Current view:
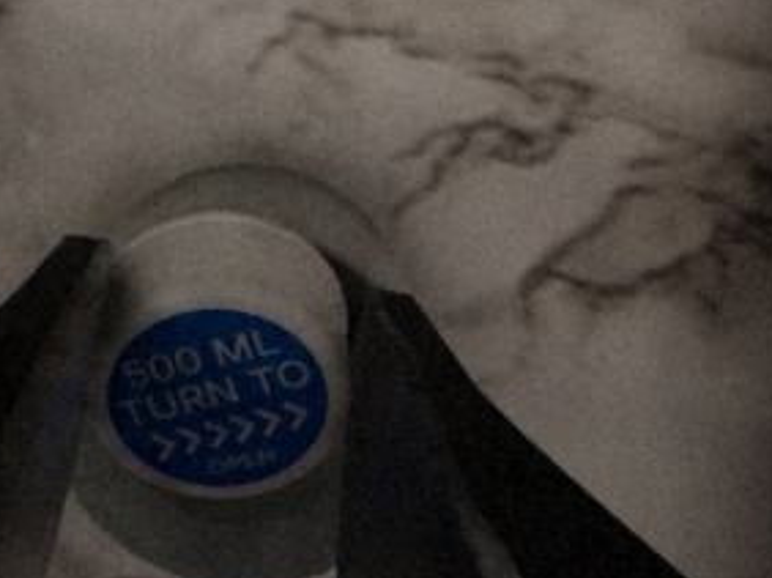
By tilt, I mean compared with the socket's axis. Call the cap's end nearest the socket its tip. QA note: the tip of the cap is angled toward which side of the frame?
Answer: Left
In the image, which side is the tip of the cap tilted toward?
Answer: Left
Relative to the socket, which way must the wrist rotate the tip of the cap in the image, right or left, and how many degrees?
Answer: Right, 5.0 degrees
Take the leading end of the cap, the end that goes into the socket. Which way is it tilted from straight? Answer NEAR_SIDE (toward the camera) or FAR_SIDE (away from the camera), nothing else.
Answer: NEAR_SIDE
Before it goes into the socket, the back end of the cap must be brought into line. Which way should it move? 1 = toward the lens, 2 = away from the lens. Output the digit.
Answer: 1
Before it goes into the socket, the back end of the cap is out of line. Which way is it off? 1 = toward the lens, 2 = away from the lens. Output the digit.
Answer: 2
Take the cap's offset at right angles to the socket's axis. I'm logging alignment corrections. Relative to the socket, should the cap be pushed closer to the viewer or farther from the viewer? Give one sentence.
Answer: It should be pushed farther from the viewer.
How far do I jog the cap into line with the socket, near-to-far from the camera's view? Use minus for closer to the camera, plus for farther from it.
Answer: +15.3 mm
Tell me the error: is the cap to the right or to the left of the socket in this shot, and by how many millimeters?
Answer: To the left, 3.7 millimeters
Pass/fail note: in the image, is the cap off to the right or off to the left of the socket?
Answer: Off to the left
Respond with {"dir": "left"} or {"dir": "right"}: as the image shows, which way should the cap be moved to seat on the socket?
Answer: {"dir": "right"}
